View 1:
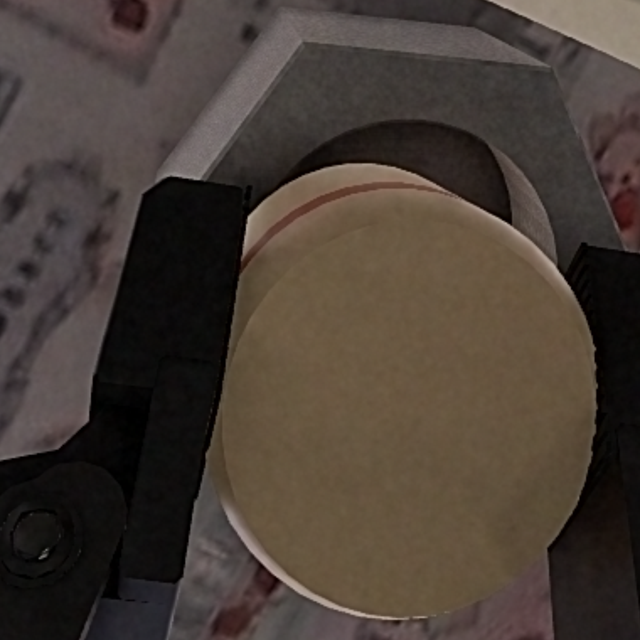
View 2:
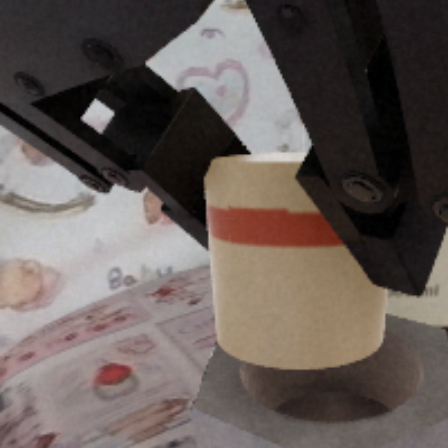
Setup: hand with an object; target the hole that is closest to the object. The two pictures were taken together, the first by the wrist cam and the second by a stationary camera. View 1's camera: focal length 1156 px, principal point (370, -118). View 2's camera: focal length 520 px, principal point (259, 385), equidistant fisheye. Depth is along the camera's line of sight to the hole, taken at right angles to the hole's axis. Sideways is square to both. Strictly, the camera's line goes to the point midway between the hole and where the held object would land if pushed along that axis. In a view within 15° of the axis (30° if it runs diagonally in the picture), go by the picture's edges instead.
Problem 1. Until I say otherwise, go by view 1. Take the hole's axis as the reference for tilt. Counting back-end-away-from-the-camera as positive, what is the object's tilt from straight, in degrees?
-7 degrees
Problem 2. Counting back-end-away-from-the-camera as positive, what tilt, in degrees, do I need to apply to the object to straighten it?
7 degrees
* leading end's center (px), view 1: (359, 315)
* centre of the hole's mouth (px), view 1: (403, 277)
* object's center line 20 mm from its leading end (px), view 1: (388, 372)
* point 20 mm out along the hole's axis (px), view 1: (441, 352)
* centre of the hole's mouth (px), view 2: (331, 364)
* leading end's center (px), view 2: (300, 332)
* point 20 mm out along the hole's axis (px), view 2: (329, 262)
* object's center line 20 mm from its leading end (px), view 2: (299, 222)
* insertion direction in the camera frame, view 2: [0.09, 0.82, 0.57]
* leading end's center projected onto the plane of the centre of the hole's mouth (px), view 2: (301, 361)
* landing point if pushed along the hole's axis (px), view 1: (352, 294)
